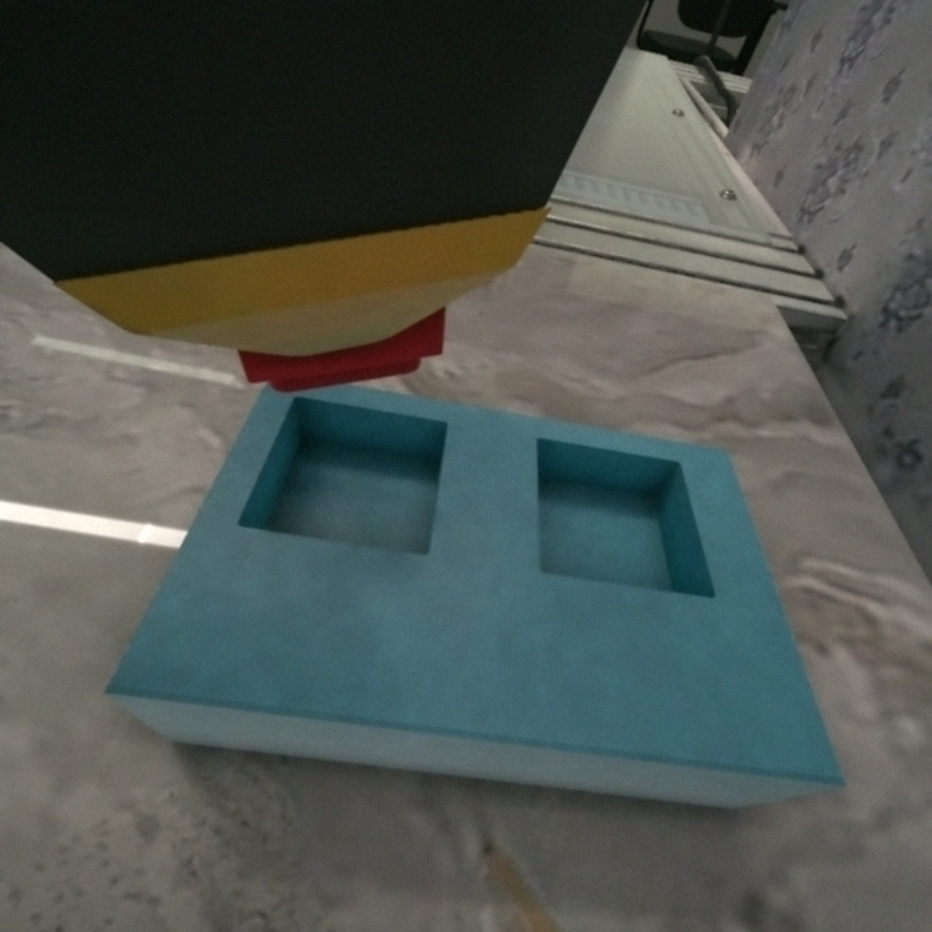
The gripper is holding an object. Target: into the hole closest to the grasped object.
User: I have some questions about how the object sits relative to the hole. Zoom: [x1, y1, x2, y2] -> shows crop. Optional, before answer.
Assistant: [170, 250, 650, 730]
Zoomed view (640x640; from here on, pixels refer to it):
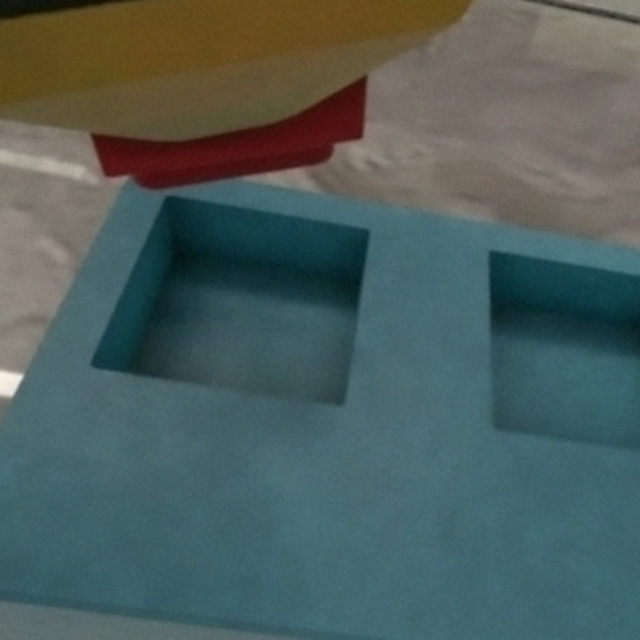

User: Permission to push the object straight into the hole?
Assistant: No. Tilt the object's top 4° right, pivoting on its lower end. Roll it 24° clockwise, as seen from its top. Move the object 3 mm right and 14 mm closer to the camera. Then guide it straight in.

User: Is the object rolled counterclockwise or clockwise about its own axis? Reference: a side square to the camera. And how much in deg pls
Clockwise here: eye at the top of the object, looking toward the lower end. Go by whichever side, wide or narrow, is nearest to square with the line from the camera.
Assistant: Counterclockwise, 6°
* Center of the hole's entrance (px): (246, 289)
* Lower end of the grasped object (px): (222, 116)
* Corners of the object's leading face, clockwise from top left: (114, 73), (292, 53), (340, 163), (134, 196)
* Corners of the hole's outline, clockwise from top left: (166, 194), (370, 229), (345, 406), (87, 367)
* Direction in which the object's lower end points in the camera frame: [-0.09, 0.62, 0.78]
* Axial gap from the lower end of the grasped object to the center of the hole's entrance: 22 mm
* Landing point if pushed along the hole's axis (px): (227, 227)
